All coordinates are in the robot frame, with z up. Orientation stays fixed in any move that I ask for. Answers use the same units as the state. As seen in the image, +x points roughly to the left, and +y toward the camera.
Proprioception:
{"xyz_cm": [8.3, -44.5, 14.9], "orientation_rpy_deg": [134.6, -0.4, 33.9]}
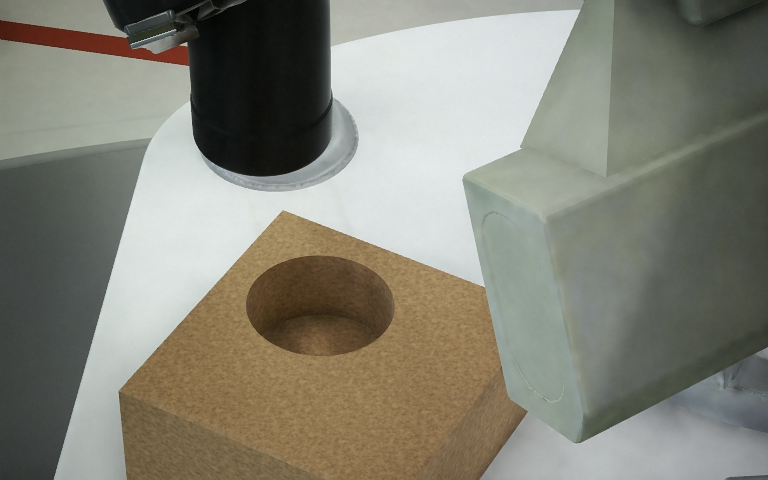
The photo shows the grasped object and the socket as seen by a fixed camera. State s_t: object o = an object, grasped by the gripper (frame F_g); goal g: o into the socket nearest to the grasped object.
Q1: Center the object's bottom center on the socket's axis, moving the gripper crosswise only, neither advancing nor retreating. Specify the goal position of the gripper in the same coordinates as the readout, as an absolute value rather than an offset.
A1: [7.0, -42.5, 14.9]

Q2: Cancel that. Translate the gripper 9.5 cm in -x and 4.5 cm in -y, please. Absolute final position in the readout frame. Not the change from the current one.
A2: [-1.2, -49.0, 14.9]
